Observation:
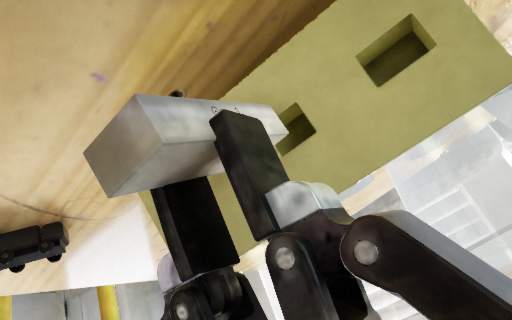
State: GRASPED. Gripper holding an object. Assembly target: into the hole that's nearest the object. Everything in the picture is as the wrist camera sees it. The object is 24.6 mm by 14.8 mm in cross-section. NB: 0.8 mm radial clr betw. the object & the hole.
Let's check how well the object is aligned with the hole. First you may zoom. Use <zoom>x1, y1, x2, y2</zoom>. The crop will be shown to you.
<zoom>60, 10, 350, 300</zoom>
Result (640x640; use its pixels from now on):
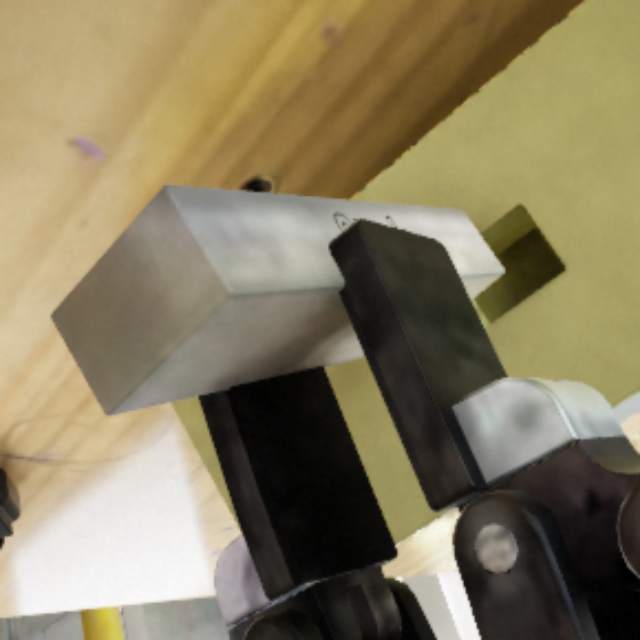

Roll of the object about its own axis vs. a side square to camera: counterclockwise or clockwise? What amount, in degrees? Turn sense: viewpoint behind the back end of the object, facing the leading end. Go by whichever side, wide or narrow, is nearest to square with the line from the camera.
32° counterclockwise

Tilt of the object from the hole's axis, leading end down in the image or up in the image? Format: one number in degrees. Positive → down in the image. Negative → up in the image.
-4

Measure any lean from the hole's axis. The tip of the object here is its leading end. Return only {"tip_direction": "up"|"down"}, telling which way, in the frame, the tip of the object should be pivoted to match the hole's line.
{"tip_direction": "down"}

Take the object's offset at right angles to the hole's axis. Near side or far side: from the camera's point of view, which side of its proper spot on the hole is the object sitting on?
Far side

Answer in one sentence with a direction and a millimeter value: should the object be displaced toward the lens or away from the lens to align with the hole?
It should be displaced 6 mm toward the lens.

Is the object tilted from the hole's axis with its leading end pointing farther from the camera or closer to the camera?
closer

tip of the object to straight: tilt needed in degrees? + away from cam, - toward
+4°

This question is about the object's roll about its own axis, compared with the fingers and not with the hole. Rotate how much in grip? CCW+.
-5°

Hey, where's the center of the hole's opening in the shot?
(491, 274)

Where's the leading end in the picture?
(437, 279)

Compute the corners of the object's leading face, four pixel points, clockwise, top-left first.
(373, 286), (462, 208), (507, 271), (413, 347)

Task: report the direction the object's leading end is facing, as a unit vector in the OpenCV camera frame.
[0.45, -0.09, 0.89]

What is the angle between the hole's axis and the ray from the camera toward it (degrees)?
19

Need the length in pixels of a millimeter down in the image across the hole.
5.0

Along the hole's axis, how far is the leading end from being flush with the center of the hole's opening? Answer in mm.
12 mm

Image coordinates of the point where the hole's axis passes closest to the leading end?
(470, 272)

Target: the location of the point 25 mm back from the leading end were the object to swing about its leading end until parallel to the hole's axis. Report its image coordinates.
(378, 275)

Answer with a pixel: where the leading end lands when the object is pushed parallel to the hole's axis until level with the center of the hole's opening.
(461, 281)
